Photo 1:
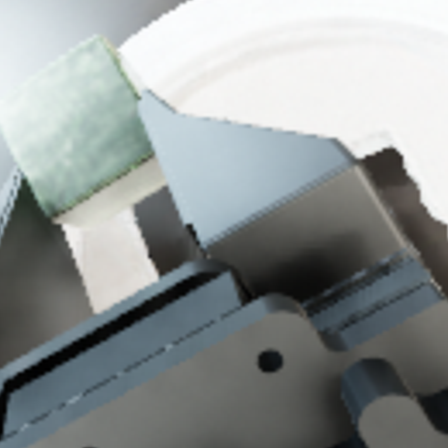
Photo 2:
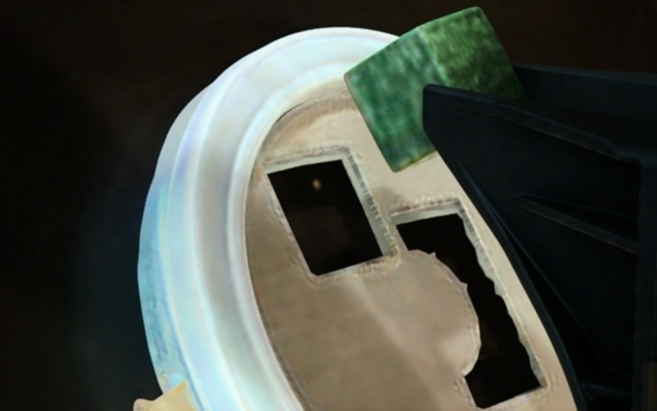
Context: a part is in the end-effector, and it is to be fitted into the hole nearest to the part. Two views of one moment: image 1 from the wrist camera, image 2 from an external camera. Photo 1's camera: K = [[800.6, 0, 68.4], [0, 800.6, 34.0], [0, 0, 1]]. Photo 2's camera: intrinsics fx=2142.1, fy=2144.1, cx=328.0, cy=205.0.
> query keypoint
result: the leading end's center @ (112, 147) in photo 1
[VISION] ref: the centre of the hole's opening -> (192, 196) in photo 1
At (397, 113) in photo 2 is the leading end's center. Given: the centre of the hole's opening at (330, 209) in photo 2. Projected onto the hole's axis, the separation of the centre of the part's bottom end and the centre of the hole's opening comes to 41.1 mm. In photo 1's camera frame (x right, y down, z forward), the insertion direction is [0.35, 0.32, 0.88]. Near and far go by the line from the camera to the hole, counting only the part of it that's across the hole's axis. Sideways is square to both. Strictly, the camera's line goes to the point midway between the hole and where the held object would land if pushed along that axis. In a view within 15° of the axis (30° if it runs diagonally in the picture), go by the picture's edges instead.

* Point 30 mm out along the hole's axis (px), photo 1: (166, 179)
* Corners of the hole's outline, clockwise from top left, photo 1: (111, 170), (224, 113), (282, 226), (159, 283)
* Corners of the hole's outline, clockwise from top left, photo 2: (259, 163), (346, 144), (398, 253), (313, 277)
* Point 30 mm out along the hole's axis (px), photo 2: (402, 161)
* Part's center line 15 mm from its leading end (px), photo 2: (437, 88)
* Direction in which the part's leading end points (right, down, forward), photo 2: [-0.67, 0.39, 0.64]
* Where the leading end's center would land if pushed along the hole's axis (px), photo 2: (298, 180)
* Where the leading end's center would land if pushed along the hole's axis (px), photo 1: (155, 175)
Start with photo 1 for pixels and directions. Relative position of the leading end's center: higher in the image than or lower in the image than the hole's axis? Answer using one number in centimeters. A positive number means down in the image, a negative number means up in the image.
-0.66
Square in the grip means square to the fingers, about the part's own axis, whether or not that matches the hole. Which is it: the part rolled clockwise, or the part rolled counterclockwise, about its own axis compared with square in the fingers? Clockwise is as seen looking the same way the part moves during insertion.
Counterclockwise
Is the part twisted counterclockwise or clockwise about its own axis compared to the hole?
Counterclockwise
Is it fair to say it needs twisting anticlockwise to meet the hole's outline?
No
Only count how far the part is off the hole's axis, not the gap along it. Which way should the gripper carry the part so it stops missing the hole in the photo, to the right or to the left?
It should carry it to the right.
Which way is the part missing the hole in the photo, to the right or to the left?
It's missing it to the left.
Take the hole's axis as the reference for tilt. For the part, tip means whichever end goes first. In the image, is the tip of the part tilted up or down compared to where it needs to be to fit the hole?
up
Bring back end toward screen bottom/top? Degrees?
Toward screen top, 1.9°
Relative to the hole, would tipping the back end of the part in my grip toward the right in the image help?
No
